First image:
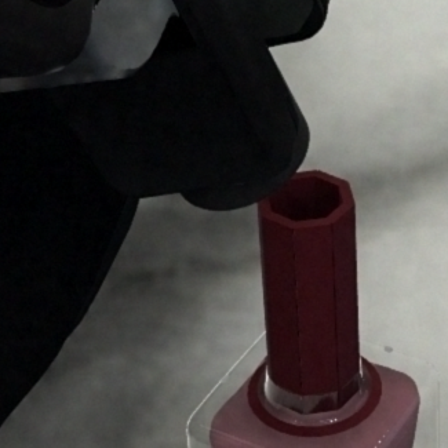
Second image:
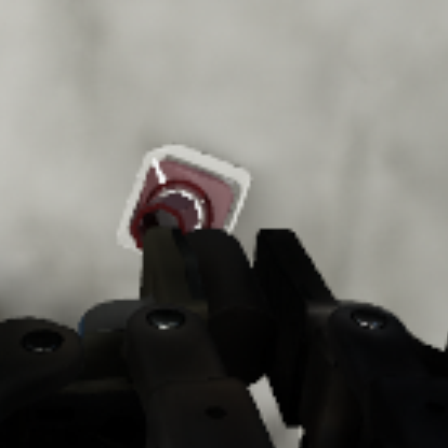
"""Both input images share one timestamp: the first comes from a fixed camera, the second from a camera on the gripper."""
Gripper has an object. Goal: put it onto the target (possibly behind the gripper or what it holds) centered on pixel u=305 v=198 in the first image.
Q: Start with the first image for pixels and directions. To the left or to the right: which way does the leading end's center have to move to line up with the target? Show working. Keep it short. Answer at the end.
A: Leading end at (242, 155), target at (305, 198)
Gap along the axis ≈ 14.4 mm
Pushed straight on, it lands at (249, 254)
Its miss has a component of 59.1 px to the left
Scale that way ≈ 8.12 px/mm
Offset = 59.1 / 8.12 = 7.3 mm
So: Right
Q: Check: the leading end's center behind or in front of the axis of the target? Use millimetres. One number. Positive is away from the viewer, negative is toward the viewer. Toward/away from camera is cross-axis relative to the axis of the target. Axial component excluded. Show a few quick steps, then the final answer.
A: Leading end at (242, 155), target at (305, 198)
Gap along the axis ≈ 14.4 mm
Pushed straight on, it lands at (249, 254)
Its miss has a component of 51.7 px toward the viewer
Scale that way ≈ 4.86 px/mm
Offset = 51.7 / 4.86 = 10.6 mm
So: -10.6
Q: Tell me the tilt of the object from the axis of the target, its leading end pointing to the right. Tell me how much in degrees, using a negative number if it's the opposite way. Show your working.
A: Leading end at (242, 155)
10 mm back along its center line: (209, 98)
If it were straight, that would be at (237, 82)
The difference has a component of 28.0 px to the left
At about 8.92 px/mm, that's 28.0 / 8.92 = 3.1 mm
Its rear end leans asin(3.1 / 10) = 18° that way, so its leading end points to the right
So: 18
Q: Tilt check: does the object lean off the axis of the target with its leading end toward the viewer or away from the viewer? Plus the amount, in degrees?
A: Away, 11°
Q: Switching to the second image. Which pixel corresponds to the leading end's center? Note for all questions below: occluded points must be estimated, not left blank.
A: (205, 264)
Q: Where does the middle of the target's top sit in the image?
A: (158, 230)
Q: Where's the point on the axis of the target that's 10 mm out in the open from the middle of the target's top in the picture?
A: (151, 236)
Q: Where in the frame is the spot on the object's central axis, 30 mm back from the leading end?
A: (230, 337)
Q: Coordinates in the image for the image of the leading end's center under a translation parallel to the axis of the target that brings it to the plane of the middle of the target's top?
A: (212, 253)
